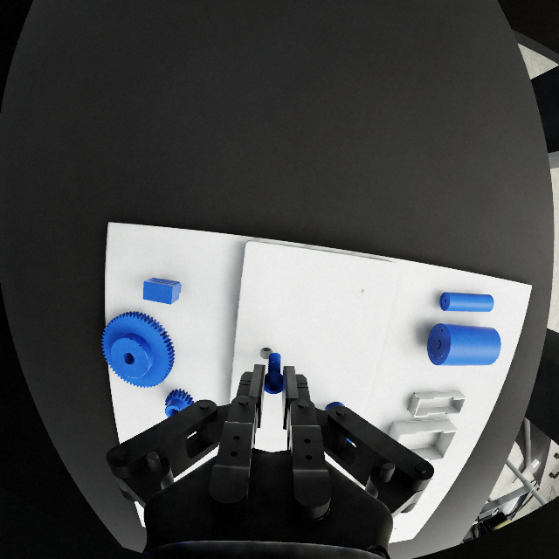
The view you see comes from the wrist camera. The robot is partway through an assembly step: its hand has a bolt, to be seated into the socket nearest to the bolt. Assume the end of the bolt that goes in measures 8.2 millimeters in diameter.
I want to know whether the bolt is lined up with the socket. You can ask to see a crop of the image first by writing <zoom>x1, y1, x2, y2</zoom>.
<zoom>220, 310, 320, 410</zoom>
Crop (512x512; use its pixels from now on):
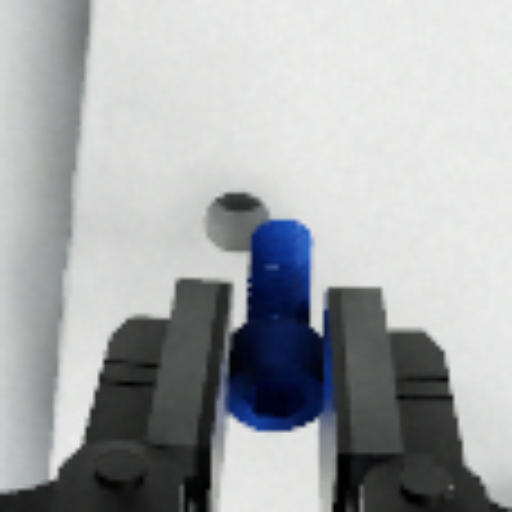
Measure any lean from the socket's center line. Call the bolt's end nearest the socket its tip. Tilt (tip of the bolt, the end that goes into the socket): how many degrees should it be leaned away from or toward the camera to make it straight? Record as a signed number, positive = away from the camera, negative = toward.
18.7°
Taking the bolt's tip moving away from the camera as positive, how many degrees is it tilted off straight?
-18.7°
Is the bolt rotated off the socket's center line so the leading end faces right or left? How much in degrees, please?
Right, 1.1 degrees
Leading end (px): (281, 239)
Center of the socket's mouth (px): (237, 223)
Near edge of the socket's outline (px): (238, 192)
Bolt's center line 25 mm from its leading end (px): (275, 380)
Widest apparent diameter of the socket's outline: 66 px
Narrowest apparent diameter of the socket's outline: 60 px
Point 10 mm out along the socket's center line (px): (234, 254)
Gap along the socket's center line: 4.7 mm
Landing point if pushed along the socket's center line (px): (281, 225)
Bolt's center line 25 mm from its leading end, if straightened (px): (281, 327)
